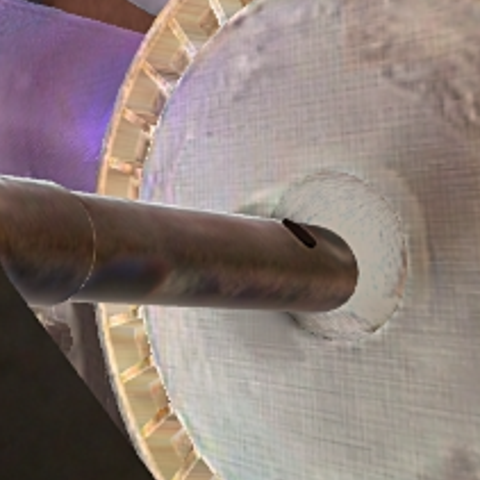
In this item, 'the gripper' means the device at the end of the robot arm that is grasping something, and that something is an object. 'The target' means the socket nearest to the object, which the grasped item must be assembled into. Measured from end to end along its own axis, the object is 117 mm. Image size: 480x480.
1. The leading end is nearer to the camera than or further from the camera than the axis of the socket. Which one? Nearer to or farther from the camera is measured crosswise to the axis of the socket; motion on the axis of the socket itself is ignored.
Nearer

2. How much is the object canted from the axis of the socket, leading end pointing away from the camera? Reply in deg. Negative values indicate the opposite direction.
18.7

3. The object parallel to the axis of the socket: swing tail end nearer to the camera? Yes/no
No

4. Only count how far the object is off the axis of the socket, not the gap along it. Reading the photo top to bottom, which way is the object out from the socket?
Toward the bottom

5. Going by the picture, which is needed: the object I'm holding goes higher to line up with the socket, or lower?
higher
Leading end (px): [312, 268]
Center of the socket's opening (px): [331, 254]
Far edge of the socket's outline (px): [265, 248]
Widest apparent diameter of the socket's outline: 171 px
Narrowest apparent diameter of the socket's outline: 140 px
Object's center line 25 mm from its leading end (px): [229, 260]
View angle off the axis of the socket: 43.1 degrees
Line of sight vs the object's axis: 25.1 degrees
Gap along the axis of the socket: 5 mm
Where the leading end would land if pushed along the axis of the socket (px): [339, 270]
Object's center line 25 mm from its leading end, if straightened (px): [183, 256]
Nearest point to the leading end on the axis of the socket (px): [304, 252]
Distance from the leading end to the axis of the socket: 3 mm
